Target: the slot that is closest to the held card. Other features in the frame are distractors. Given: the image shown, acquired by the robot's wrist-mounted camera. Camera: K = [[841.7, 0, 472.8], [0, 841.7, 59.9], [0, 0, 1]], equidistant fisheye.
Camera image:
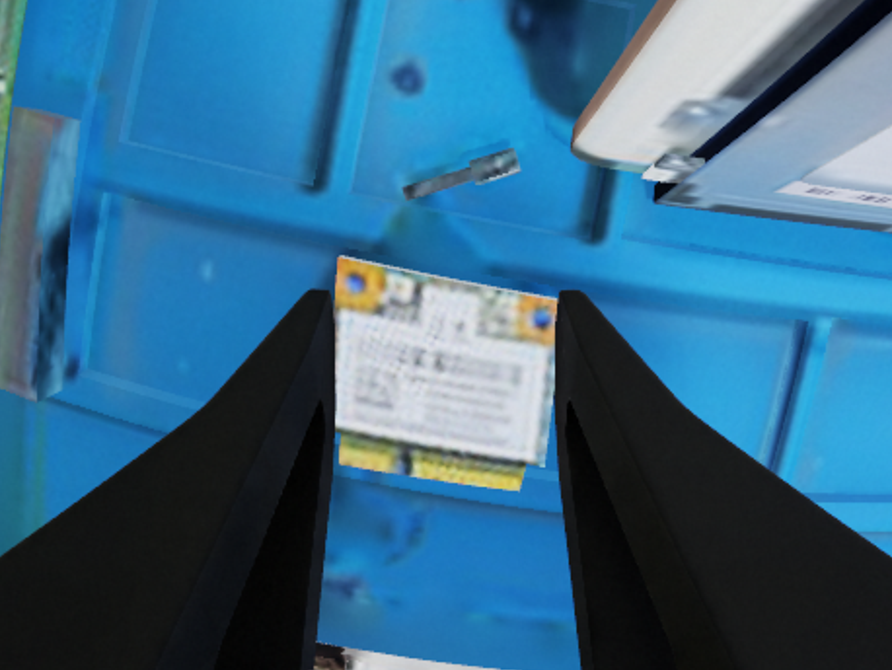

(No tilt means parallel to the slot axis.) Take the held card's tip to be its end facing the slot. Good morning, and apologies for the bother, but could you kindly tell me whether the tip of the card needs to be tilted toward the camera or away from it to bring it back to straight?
Toward

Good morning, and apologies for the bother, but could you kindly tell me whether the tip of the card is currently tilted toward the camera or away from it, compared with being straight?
Away

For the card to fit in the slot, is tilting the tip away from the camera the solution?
No
